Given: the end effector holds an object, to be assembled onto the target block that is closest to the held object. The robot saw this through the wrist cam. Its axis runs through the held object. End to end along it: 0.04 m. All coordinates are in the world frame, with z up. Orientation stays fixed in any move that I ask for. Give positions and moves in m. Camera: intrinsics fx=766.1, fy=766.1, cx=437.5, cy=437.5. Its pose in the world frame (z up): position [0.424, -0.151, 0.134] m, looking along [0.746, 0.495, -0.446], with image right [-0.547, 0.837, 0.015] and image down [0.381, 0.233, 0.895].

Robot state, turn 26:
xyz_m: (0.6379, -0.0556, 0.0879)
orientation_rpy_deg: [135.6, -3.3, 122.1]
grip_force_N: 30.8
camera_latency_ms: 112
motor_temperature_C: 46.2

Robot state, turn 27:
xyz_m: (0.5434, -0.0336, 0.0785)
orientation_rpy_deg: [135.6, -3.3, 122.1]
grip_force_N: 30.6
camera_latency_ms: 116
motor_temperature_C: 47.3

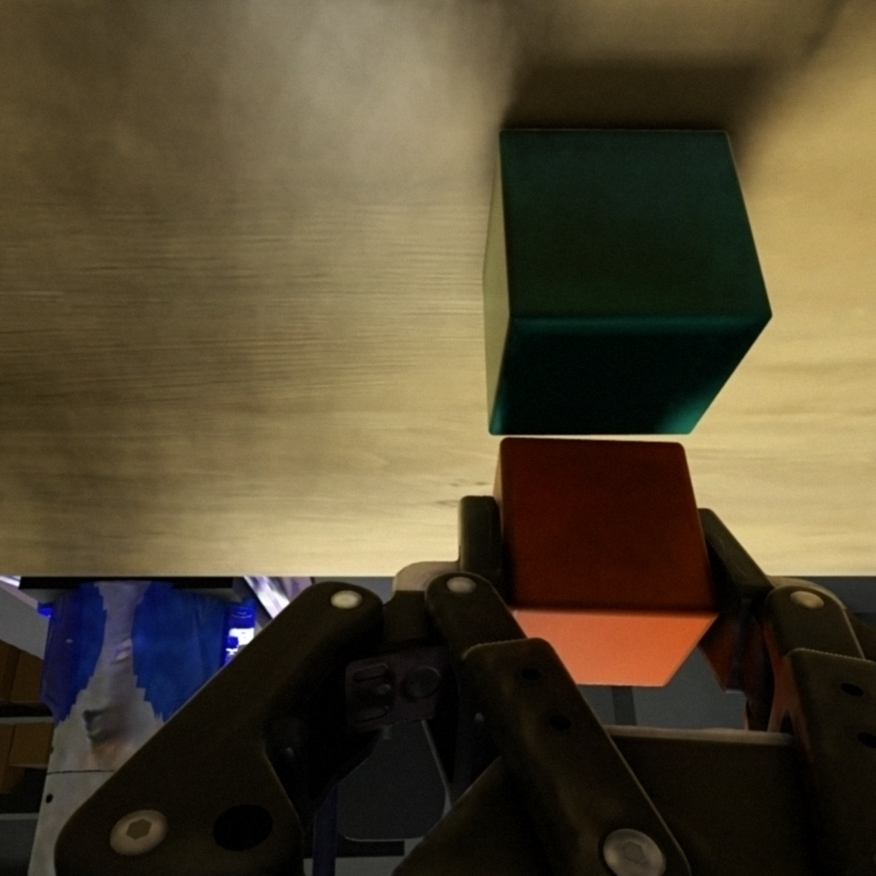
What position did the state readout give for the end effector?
(0.5434, -0.0336, 0.0785)
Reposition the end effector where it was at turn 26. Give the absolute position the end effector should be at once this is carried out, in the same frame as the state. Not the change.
(0.6379, -0.0556, 0.0879)
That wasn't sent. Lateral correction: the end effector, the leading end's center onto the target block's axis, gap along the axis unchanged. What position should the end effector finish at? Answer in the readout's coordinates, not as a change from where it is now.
(0.5232, -0.0397, 0.0785)
